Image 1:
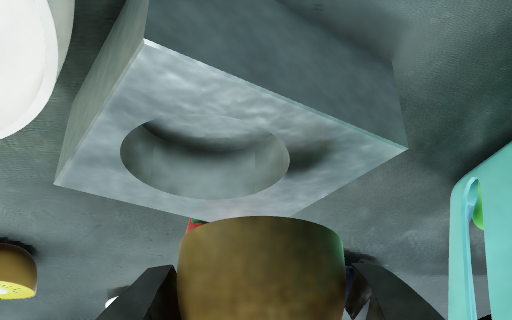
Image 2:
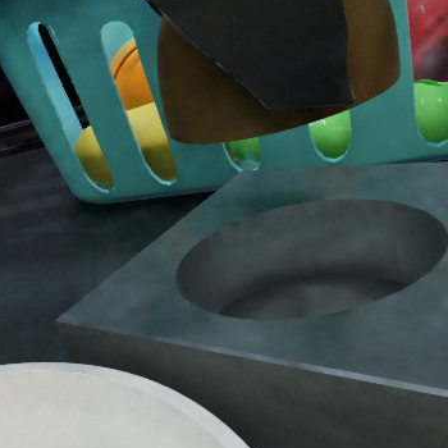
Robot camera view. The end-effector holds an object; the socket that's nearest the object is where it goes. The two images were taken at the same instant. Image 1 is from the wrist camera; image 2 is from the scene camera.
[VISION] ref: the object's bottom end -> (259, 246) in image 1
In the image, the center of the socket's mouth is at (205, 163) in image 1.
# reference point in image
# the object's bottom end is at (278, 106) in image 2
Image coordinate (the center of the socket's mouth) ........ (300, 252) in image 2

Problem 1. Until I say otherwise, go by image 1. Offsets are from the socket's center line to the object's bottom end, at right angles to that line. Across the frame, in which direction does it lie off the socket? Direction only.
right

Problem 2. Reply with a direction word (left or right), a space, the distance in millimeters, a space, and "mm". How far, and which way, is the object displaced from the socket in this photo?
right 16.7 mm

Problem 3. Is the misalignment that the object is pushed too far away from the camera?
Yes

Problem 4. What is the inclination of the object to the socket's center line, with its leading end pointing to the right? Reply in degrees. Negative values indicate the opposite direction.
-1

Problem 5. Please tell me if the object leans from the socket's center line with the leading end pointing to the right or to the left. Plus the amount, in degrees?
1° left
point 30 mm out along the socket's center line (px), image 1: (199, 256)
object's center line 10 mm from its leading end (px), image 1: (260, 281)
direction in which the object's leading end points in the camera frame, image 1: [-0.02, -0.86, 0.52]
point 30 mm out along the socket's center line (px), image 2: (276, 111)
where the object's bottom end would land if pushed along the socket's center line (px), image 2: (297, 219)
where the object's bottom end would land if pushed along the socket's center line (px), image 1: (258, 165)
